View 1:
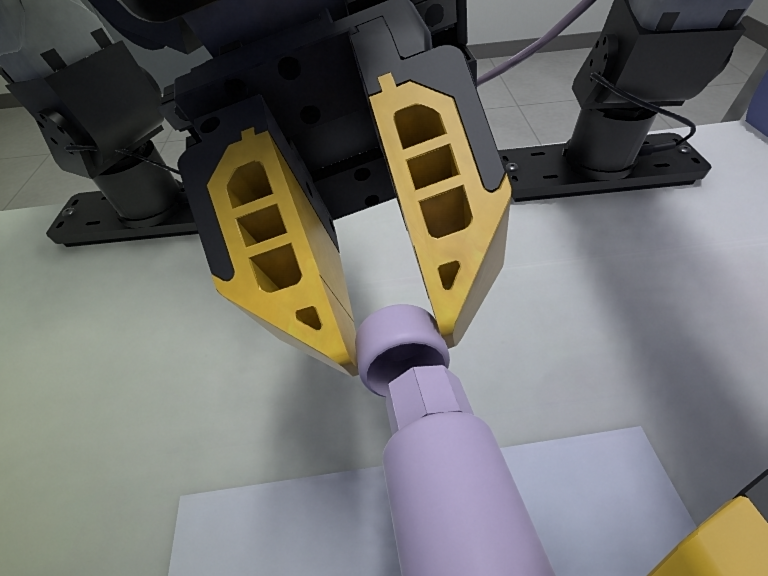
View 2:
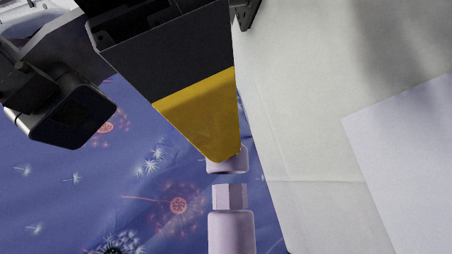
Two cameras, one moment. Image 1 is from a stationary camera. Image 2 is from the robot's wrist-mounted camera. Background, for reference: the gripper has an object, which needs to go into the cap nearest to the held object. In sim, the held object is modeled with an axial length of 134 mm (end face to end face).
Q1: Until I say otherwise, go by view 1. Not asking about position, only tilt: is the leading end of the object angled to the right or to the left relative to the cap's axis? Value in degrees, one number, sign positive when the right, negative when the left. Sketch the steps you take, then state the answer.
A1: Leading end at (422, 391)
30 mm back along its center line: (469, 544)
If it were straight, that would be at (466, 544)
The difference has a component of 3.0 px to the right
At about 6.4 px/mm, that's 3.0 / 6.4 = 0.5 mm
Its rear end leans asin(0.5 / 30) = 1° that way, so its leading end points to the left
Final answer: -1
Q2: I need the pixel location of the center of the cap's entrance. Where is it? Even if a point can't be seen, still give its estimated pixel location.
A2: (406, 371)
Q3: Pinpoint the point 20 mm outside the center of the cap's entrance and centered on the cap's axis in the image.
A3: (427, 452)
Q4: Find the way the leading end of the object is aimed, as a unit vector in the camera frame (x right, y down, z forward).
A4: [-0.17, -0.58, 0.79]
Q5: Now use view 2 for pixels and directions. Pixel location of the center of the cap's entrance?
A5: (227, 172)
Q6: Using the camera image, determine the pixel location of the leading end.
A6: (229, 184)
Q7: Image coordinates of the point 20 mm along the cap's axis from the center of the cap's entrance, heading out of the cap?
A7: (229, 214)
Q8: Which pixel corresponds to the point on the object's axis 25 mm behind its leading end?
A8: (231, 240)
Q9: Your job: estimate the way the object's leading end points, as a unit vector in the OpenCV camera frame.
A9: [-0.04, -0.96, 0.29]
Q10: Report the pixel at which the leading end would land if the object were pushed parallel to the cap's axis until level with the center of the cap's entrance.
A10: (228, 172)
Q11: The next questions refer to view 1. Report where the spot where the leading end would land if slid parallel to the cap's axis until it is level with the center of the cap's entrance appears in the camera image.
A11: (416, 370)
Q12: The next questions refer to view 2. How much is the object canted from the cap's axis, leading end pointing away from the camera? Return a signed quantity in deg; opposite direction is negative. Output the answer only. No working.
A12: 1
